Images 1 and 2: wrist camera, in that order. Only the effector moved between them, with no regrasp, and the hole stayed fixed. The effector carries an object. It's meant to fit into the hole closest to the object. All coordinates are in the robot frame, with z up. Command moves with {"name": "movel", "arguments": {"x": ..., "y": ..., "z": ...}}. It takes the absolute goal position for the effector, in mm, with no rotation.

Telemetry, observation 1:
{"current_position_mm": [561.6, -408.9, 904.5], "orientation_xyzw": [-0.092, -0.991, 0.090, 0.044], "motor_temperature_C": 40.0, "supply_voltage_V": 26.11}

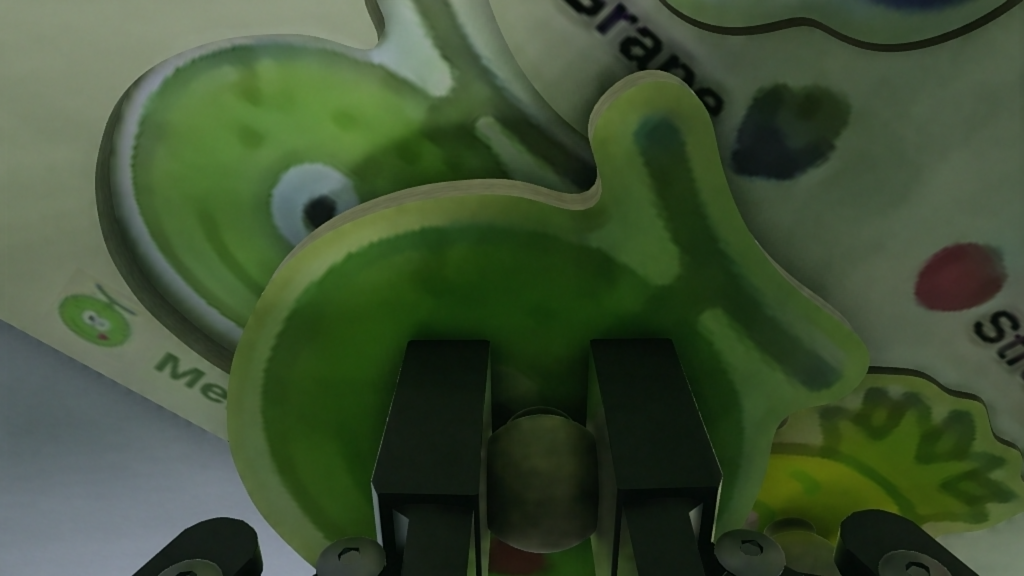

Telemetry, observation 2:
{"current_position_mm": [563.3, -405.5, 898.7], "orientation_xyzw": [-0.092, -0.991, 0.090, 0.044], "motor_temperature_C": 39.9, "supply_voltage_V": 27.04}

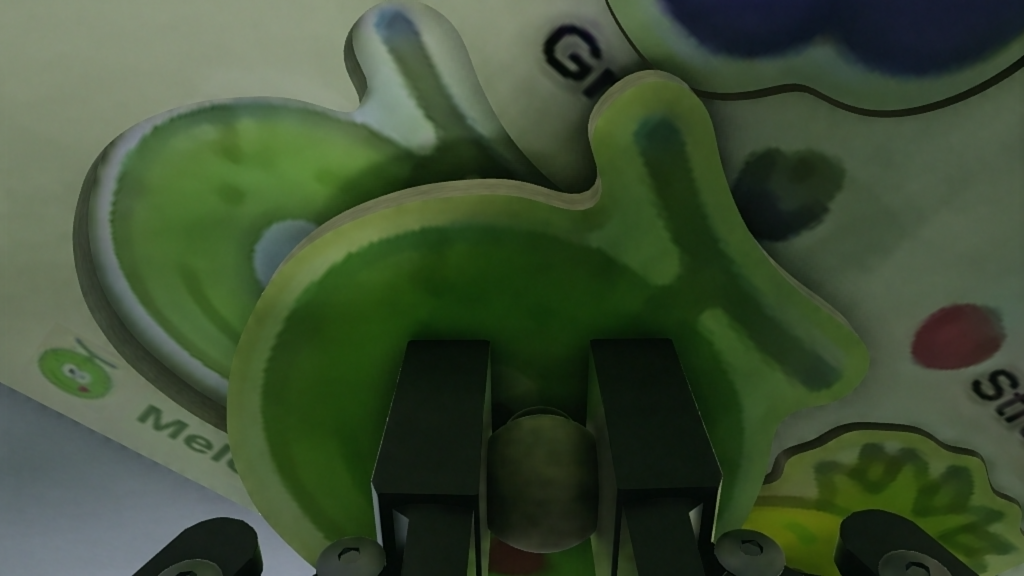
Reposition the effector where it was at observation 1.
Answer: {"name": "movel", "arguments": {"x": 561.6, "y": -408.9, "z": 904.5}}

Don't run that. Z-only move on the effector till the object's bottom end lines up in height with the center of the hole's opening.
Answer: {"name": "movel", "arguments": {"x": 563.3, "y": -405.5, "z": 887.4}}

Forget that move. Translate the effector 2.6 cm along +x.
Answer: {"name": "movel", "arguments": {"x": 589.3, "y": -405.5, "z": 898.7}}
